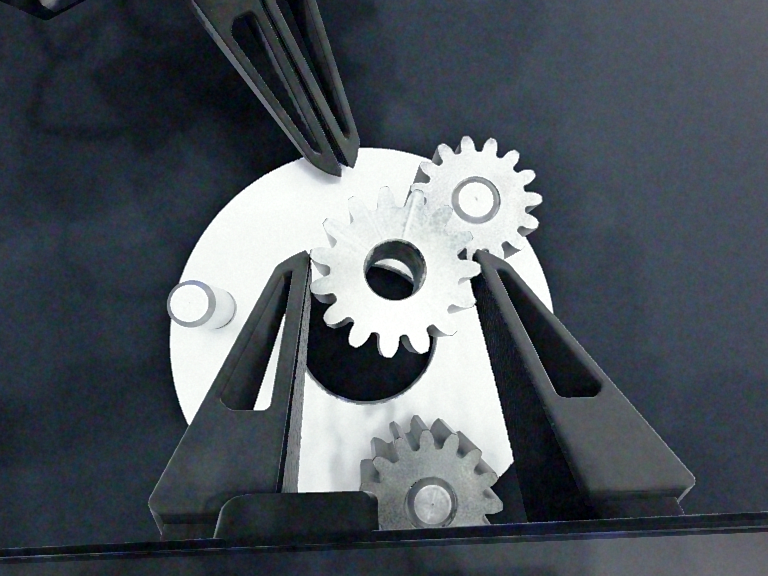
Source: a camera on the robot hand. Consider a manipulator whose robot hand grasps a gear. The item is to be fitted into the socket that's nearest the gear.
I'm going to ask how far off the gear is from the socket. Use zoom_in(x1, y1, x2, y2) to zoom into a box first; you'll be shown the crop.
zoom_in(180, 100, 530, 450)
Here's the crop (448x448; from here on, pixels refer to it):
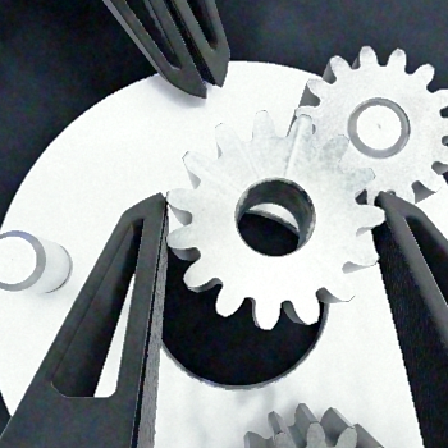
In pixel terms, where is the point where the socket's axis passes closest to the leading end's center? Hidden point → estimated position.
[240, 296]
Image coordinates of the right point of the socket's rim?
[329, 297]
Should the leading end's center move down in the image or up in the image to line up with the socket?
down
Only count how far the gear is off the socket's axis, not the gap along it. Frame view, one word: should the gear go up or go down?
down
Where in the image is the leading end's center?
[267, 235]
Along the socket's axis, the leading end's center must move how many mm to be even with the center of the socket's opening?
Hard to tell from nearly end-on: roughly 12 to 29 mm. A side view would settle it.
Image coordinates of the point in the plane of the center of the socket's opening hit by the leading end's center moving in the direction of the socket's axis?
[261, 246]
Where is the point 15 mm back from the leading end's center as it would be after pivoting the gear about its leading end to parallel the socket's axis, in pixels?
[272, 226]
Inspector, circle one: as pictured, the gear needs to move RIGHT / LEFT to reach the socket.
Left
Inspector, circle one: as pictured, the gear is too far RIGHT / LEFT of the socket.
Right
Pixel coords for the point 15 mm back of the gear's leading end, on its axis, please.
[271, 225]
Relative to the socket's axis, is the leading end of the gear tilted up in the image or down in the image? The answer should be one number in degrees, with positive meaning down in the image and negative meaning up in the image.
1
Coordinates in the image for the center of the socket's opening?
[239, 297]
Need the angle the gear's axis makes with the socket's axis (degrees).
1
